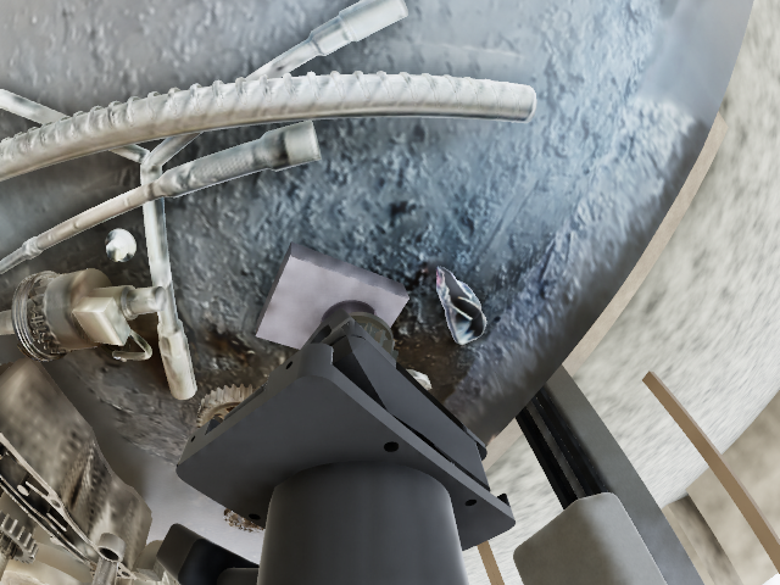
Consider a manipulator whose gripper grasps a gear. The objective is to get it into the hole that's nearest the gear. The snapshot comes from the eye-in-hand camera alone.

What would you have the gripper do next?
Tilt the gear's tail end 21.8 degrees right, pivoting on its leading end. Move the gear 6 mm left and 2 mm closer to the camera. Then slide it straight in.
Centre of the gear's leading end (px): (364, 334)
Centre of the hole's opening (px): (349, 324)
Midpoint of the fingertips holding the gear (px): (358, 340)
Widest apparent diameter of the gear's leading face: 58 px
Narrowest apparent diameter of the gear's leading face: 41 px
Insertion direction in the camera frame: [-0.21, -0.54, 0.82]
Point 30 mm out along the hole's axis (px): (357, 362)
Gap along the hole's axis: 8 mm
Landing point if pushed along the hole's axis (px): (362, 324)
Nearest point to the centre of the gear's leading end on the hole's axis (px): (351, 333)
